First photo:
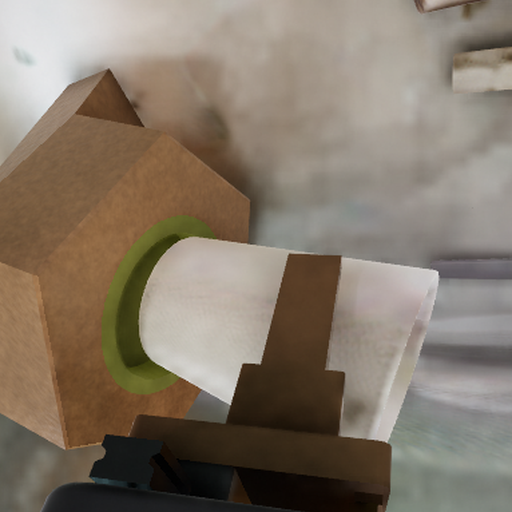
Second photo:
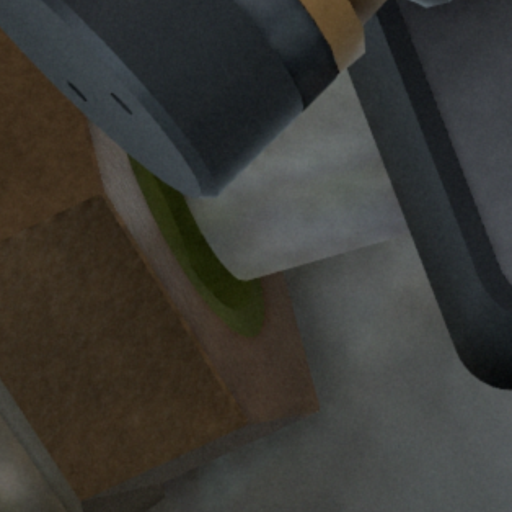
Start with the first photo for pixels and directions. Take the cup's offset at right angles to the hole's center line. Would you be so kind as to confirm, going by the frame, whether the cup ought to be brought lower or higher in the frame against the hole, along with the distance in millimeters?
Lower, 3.1 mm

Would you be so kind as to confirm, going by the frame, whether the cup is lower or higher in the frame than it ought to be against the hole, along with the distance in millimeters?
Higher, 3.1 mm

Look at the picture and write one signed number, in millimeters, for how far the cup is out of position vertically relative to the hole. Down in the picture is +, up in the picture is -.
-3.1 mm

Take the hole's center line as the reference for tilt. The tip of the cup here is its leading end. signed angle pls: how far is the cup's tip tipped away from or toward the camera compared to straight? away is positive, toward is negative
-3°

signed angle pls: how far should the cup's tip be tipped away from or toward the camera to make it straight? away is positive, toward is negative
+3°

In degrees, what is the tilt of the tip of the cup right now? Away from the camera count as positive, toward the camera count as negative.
-3°
